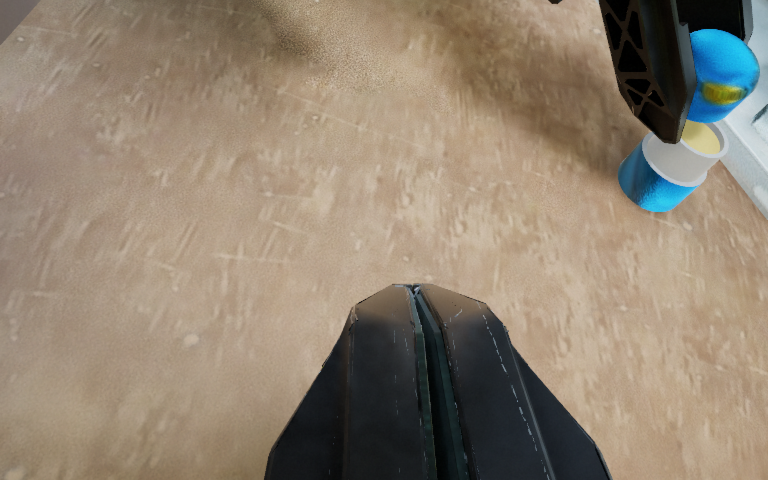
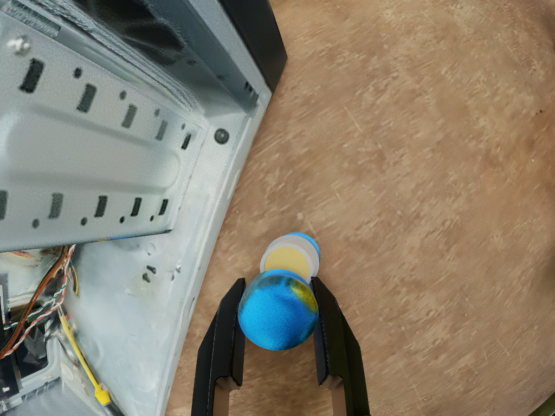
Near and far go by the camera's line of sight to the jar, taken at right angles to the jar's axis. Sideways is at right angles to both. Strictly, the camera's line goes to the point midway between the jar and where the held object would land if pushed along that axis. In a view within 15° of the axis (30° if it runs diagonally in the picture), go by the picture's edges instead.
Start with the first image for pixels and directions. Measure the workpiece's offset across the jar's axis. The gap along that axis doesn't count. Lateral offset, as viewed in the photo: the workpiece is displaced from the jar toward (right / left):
Left

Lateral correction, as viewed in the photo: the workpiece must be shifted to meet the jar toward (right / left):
Right

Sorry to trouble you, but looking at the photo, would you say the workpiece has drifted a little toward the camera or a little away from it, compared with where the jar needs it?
away

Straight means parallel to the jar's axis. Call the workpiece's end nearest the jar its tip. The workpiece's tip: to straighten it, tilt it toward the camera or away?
Toward, by 11°.

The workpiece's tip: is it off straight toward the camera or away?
Away, by 11°.

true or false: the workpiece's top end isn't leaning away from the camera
true
